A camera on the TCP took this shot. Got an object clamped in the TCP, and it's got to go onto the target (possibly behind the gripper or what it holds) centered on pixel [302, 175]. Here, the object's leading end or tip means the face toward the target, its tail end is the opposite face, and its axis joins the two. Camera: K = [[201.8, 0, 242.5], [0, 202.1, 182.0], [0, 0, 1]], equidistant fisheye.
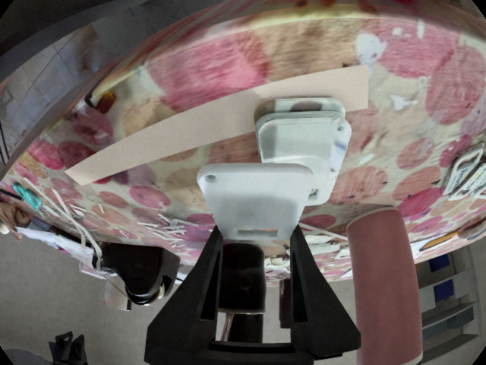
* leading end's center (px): [256, 209]
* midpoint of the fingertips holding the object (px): [256, 228]
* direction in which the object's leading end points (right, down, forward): [0.05, -0.82, 0.57]
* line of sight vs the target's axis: 54°

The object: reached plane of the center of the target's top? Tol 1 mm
no
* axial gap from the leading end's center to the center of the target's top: 27.1 mm

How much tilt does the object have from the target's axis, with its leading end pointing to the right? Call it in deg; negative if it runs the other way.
1

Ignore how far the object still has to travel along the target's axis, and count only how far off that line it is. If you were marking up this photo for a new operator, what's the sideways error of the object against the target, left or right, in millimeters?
Left, 27.5 mm

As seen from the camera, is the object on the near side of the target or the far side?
near

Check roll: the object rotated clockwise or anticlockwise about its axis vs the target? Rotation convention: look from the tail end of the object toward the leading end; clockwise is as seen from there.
clockwise

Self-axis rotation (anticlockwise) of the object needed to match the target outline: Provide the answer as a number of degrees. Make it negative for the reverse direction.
5
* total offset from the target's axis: 29.7 mm
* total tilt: 1°
